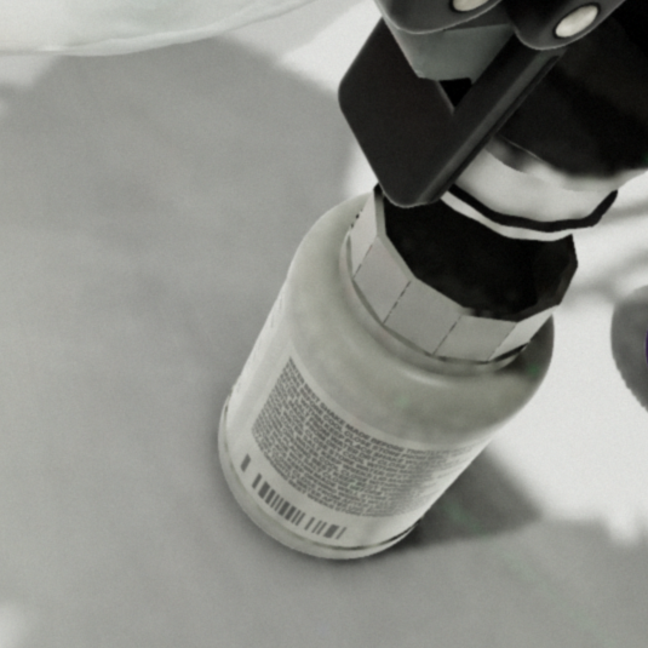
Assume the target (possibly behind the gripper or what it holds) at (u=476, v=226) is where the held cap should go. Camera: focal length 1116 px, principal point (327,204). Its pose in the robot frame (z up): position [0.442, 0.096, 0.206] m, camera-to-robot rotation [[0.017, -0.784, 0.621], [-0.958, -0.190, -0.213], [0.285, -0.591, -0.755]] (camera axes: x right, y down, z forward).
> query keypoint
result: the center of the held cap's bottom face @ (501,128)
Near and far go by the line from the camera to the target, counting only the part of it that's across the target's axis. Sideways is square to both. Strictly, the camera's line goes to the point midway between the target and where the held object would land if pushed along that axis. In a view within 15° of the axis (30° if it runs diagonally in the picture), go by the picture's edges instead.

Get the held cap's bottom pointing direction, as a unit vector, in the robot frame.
[0.03, 0.09, -1.00]

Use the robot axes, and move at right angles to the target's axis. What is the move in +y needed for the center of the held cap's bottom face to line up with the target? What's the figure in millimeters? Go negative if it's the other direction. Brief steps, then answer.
Move right ≈ 4.9 mm, along [-0.48, -0.88, 0.00]
Move away from the camera ≈ -8.5 mm, along [0.88, -0.48, 0.00]
y: 4.9 × -0.88 + -8.5 × -0.48 = -0.2 mm
So: -0.2

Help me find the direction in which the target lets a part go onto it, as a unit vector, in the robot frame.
[0.00, 0.00, -1.00]

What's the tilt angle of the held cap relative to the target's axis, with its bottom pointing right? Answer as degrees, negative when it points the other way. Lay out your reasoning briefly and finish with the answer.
Bottom at (501,128)
10 mm back along its center line: (534,87)
If it were straight, that would be at (529,83)
The difference has a component of 6.4 px right
At about 6.97 px/mm, that's 6.4 / 6.97 = 0.9 mm
Its top leans asin(0.9 / 10) = 5° that way, so its bottom points left
So: -5

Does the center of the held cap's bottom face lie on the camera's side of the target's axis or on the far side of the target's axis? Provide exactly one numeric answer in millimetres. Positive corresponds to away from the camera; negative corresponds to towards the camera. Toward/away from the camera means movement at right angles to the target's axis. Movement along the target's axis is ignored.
8.5

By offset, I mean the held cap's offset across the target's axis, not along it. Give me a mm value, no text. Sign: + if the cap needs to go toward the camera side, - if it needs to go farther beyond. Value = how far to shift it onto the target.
8.5

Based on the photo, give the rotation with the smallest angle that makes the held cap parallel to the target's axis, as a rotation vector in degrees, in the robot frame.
[-5, 2, 0]
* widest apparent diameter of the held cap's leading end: 264 px
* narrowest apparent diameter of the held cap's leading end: 172 px
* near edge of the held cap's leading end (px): (448,207)
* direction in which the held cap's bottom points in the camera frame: [-0.37, 0.55, 0.75]

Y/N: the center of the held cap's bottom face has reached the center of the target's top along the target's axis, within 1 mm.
no
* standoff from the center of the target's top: 12.1 mm
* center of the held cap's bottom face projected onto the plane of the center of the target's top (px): (470,177)
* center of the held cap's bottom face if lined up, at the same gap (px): (508,179)
